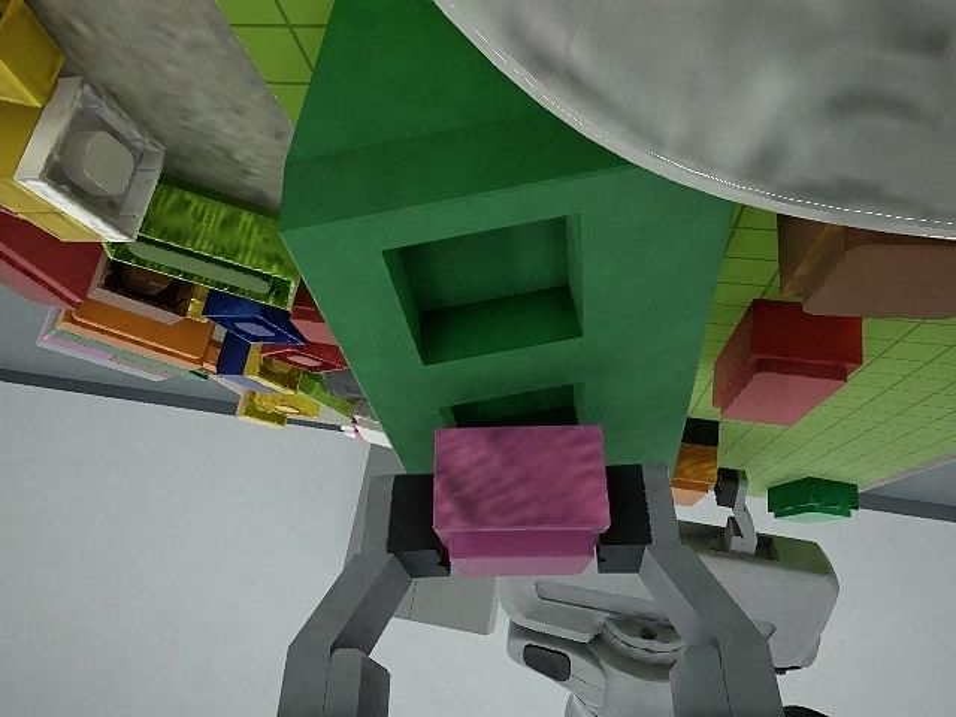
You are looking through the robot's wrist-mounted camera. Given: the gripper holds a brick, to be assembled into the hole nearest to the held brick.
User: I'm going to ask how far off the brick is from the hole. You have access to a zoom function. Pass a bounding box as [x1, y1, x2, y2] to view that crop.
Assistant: [270, 250, 640, 620]
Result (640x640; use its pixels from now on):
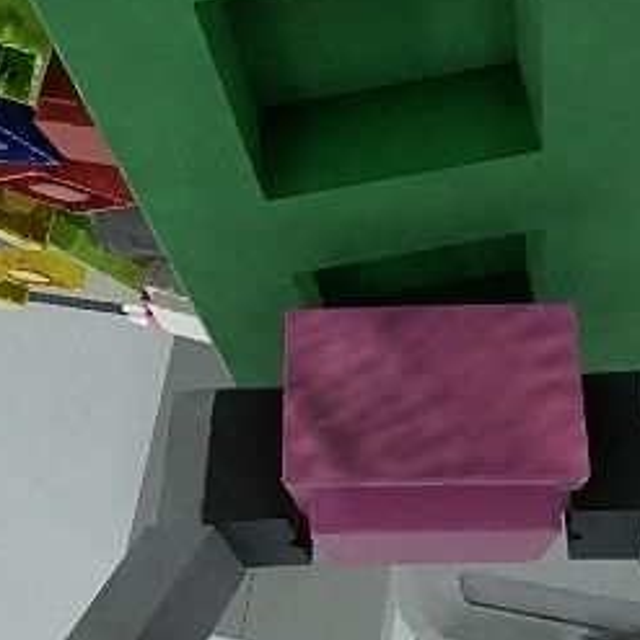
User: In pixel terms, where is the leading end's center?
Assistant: (427,347)
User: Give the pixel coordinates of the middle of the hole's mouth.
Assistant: (429,313)
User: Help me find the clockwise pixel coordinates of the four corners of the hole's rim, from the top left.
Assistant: (291,273), (544,228), (546,347), (332,385)
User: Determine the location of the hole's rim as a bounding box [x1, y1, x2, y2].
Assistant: [291, 228, 546, 385]
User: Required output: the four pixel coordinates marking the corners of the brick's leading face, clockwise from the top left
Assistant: (285,307), (574,301), (544,380), (309,385)
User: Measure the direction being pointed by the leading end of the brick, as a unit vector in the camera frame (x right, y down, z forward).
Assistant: [-0.01, -0.90, 0.43]
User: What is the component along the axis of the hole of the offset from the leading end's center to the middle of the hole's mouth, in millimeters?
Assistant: 11.8
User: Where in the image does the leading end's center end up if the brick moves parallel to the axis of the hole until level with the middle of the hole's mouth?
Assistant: (413,267)
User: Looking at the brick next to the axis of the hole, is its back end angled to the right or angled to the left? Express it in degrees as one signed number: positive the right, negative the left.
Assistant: -8
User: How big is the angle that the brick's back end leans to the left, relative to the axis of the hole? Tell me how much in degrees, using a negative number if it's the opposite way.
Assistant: +8
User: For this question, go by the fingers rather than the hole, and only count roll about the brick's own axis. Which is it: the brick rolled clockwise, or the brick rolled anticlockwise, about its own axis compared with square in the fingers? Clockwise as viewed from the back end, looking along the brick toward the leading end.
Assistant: clockwise
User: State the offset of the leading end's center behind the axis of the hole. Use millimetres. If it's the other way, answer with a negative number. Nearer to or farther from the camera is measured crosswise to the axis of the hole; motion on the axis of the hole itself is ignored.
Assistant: -12.5
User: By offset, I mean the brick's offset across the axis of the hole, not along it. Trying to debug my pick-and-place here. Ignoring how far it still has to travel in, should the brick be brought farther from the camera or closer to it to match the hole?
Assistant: Farther
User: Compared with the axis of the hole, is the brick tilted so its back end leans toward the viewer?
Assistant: no
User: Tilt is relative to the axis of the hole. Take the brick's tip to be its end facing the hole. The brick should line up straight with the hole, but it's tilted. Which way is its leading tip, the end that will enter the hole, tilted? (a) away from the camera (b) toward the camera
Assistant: b
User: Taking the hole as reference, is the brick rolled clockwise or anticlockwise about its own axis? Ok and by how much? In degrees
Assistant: 5° clockwise
